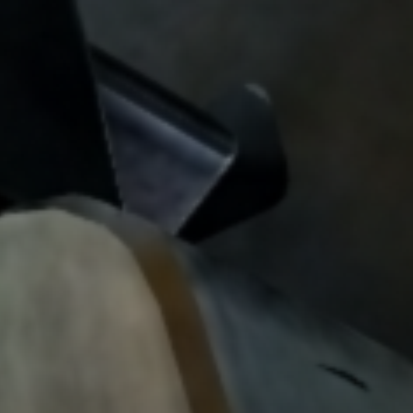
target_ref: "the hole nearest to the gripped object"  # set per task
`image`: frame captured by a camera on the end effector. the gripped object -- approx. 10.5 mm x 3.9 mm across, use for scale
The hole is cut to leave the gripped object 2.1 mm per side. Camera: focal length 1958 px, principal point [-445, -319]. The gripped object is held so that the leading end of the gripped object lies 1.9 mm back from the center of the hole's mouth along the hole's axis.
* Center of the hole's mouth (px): [171, 186]
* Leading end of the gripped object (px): [173, 202]
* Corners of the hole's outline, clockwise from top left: [60, 177], [263, 74], [296, 196], [81, 297]
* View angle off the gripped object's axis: 42 degrees
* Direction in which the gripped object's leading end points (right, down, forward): [0.76, 0.47, 0.44]
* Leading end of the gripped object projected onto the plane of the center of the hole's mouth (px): [194, 215]
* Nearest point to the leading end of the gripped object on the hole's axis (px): [150, 173]

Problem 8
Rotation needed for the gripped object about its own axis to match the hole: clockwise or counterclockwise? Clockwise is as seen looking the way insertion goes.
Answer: Clockwise

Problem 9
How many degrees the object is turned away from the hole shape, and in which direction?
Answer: 29° counterclockwise

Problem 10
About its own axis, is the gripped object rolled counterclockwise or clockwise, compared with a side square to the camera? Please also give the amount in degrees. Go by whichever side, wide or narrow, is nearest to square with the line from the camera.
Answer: Clockwise, 12 degrees

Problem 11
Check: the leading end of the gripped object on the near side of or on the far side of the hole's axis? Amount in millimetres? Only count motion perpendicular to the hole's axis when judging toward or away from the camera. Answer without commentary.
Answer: Near side, 2.5 mm

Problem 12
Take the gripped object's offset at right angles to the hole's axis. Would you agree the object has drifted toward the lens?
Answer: Yes
